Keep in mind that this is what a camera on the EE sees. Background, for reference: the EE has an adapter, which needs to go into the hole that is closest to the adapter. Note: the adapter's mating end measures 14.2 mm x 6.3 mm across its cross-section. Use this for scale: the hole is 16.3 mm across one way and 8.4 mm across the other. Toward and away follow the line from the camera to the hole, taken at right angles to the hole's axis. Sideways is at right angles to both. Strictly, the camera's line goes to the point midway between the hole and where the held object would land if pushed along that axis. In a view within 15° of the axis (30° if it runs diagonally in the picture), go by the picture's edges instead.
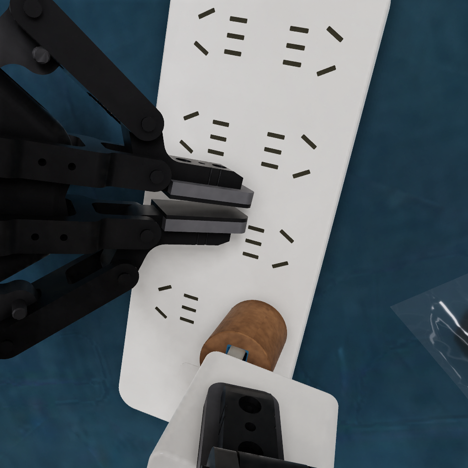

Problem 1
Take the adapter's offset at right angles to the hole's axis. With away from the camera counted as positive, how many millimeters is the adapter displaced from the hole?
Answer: -4.4 mm

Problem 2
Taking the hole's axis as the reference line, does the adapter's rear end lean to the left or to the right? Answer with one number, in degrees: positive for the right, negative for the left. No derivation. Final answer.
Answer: 4.1

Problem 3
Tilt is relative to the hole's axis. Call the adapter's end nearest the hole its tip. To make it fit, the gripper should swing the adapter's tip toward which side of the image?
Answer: Right

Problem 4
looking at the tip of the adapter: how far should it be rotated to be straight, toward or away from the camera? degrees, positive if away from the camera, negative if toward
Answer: +3.2°

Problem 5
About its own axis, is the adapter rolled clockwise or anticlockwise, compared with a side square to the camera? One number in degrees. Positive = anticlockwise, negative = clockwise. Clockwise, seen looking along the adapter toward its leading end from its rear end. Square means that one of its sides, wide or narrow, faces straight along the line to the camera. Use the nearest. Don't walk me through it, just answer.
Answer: 6.0

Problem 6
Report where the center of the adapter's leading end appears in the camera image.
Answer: (234, 361)

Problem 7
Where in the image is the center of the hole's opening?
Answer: (234, 366)

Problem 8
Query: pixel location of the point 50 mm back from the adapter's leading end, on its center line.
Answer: (192, 453)

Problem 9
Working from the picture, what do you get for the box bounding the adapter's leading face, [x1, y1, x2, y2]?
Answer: [223, 344, 246, 377]

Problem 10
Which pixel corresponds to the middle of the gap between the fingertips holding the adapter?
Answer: (227, 453)

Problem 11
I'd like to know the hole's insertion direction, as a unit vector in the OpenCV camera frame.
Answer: [0.29, -0.23, 0.93]

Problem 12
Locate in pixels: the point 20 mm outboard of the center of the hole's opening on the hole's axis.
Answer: (218, 393)

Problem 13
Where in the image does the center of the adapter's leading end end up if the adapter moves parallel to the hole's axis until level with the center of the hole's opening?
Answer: (236, 357)
